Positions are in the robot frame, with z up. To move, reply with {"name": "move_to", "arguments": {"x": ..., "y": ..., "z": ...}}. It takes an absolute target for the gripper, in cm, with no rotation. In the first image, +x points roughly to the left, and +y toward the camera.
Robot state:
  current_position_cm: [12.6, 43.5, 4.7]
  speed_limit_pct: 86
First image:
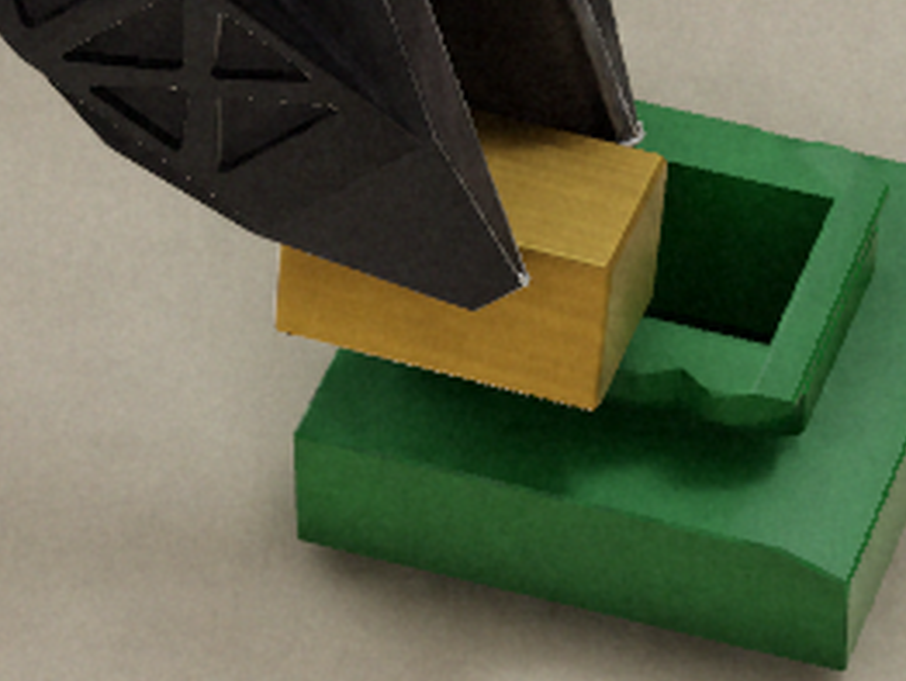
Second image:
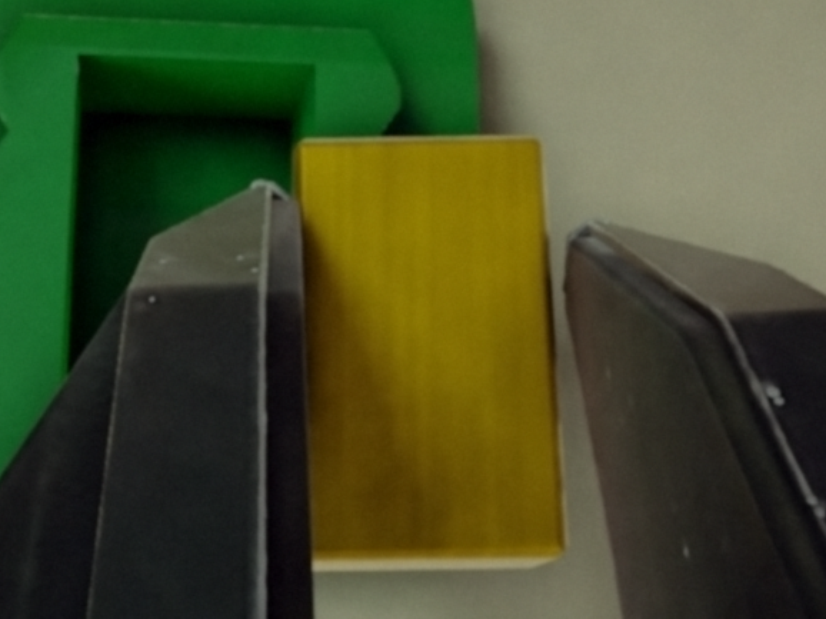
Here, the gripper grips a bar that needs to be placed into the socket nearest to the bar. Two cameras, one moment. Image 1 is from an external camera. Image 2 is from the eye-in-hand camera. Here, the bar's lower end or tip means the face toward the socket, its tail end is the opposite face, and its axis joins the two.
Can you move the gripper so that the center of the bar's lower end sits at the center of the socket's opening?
{"name": "move_to", "arguments": {"x": 11.2, "y": 42.4, "z": 4.5}}

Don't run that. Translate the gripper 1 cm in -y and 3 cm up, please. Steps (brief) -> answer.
Now at [12.6, 43.5, 4.7]
Move by [0.0, -1.0, 3.0]
x: 12.6 + 0.0 = 12.6
y: 43.5 - 1.0 = 42.5
z: 4.7 + 3.0 = 7.7
So: {"name": "move_to", "arguments": {"x": 12.6, "y": 42.5, "z": 7.7}}
